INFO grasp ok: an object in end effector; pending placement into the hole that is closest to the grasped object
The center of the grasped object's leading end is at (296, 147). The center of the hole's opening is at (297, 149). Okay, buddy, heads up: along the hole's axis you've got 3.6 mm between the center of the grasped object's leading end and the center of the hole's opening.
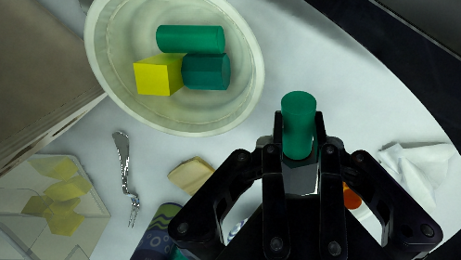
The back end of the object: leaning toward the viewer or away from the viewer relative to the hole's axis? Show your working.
If it were straight, the object would be seen about 48° from end-on
It's seen about 36° from end-on
Its back end leans 48 - 36 = 12° toward the viewer, so its leading end points away from the viewer
Answer: Toward

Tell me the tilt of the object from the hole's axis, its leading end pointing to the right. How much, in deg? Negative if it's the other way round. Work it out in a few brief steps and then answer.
Leading end at (296, 147)
50 mm back along its center line: (298, 110)
If it were straight, that would be at (298, 102)
The difference has a component of 0.1 px to the right
At about 1.2 px/mm, that's 0.1 / 1.2 = 0.1 mm
Its back end leans asin(0.1 / 50) = 0° that way
Answer: 0

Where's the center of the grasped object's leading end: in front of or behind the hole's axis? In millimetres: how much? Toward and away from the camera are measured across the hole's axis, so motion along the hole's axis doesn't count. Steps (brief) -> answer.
Leading end at (296, 147), hole at (297, 149)
Gap along the axis ≈ 3.6 mm
Pushed straight in, it lands at (296, 150)
Its miss has a component of 0.4 px toward the viewer
Scale that way ≈ 0.72 px/mm
Offset = 0.4 / 0.72 = 0.6 mm
Answer: In front, 0.6 mm
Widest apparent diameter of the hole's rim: 31 px
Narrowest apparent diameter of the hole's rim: 22 px
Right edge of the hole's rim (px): (312, 150)
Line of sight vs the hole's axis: 47 degrees
